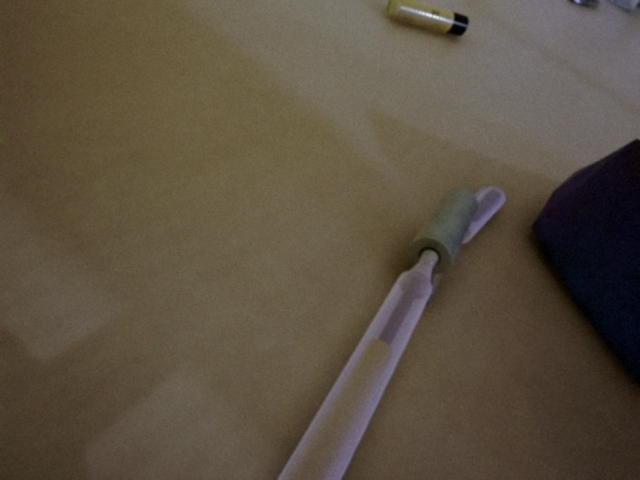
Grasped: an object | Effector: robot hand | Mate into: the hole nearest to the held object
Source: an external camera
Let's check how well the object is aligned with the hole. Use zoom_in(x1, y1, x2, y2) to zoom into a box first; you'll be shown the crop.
zoom_in(380, 200, 480, 300)
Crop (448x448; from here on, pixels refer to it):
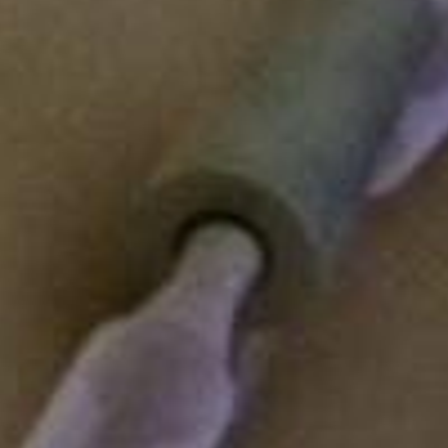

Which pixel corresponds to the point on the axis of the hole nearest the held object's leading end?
[212, 269]

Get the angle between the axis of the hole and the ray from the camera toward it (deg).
40°

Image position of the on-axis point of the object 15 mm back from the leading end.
[161, 372]

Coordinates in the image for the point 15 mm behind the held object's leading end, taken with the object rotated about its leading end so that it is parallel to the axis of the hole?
[154, 379]

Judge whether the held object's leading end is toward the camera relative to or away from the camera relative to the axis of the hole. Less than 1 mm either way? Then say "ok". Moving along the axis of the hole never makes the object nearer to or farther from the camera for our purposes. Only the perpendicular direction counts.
Toward

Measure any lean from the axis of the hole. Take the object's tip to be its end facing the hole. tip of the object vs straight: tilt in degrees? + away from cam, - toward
+3°

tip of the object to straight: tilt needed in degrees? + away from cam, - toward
-3°

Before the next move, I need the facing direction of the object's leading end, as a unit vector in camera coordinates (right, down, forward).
[0.47, -0.50, 0.73]

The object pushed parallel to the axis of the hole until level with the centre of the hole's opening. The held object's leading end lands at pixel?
[234, 237]

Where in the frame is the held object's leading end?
[225, 254]
